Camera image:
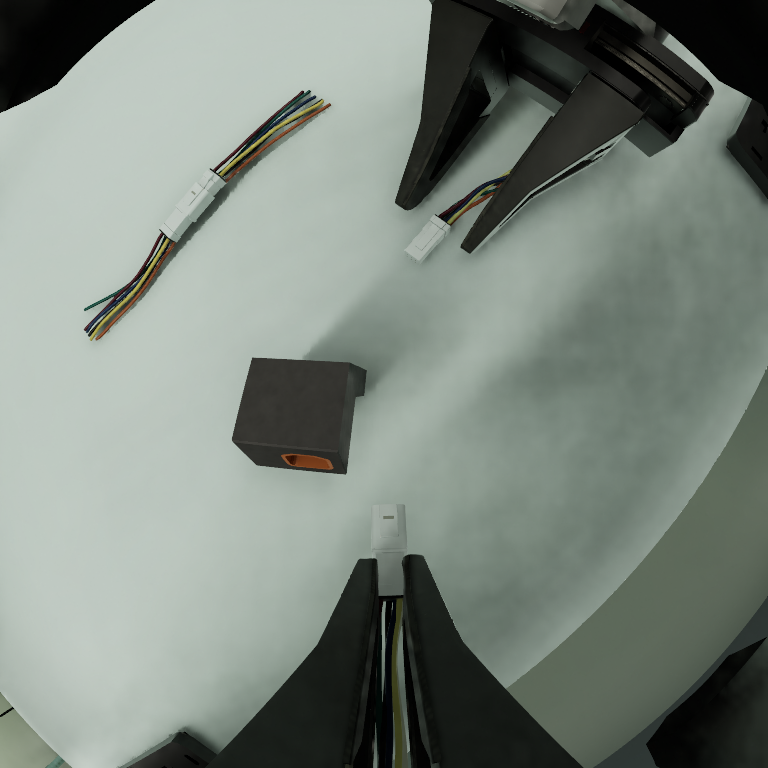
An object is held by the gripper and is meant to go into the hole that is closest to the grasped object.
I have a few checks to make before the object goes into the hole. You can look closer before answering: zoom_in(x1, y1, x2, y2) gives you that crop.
zoom_in(220, 360, 530, 670)
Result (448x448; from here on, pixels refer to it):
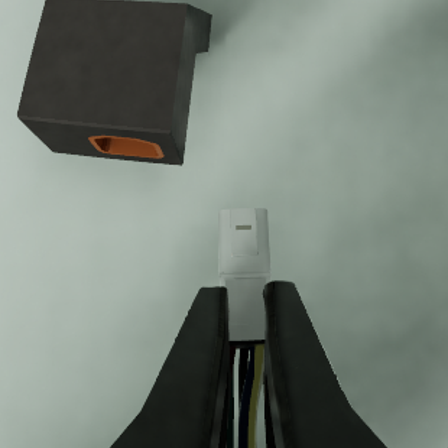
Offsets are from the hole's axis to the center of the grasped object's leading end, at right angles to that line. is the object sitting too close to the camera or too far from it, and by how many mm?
too far from the camera, 6.9 mm
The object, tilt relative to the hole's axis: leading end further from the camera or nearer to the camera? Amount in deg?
further, 12.6°
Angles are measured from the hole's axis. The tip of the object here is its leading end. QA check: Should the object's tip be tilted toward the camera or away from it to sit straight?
The tip should be tilted 12.6° toward the camera.
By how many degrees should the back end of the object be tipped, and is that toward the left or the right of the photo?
4.5°, toward the left.
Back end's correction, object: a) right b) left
b
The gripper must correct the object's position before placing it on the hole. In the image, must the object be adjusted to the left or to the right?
To the left
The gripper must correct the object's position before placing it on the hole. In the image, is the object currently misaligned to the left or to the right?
To the right
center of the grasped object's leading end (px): [243, 216]
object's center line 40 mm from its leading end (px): [249, 416]
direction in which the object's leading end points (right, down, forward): [-0.03, -0.77, 0.64]
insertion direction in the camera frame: [0.08, -0.88, 0.47]
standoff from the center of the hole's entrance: 9.5 mm
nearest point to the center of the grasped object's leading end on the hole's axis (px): [119, 195]
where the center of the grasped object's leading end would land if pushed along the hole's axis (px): [246, 170]
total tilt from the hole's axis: 13.3°
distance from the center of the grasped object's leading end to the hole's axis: 25.2 mm
